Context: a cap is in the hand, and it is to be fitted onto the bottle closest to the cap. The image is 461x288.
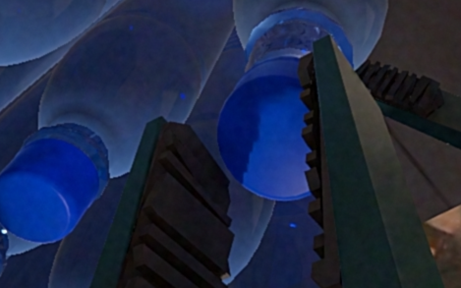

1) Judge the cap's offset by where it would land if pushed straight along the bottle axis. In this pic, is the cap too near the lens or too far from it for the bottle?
Too far
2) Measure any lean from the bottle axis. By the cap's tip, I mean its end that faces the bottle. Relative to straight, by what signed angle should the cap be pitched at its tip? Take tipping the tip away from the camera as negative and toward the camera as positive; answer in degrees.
+9.9°
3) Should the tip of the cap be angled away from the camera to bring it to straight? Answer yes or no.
no
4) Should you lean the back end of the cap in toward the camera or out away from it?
away
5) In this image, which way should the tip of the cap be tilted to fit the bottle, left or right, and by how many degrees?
Left, 5.9 degrees
